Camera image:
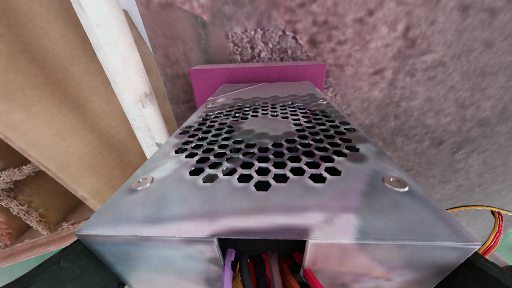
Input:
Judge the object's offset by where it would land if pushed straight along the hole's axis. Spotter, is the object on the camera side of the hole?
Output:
Yes
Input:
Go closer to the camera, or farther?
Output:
Farther.
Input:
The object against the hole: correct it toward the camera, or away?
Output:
away
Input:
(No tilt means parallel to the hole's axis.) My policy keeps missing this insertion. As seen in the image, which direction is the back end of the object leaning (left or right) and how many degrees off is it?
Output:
Left, 5 degrees
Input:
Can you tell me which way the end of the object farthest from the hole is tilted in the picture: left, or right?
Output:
Left
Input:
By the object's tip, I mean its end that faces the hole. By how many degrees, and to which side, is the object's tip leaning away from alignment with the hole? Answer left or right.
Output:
5 degrees, right
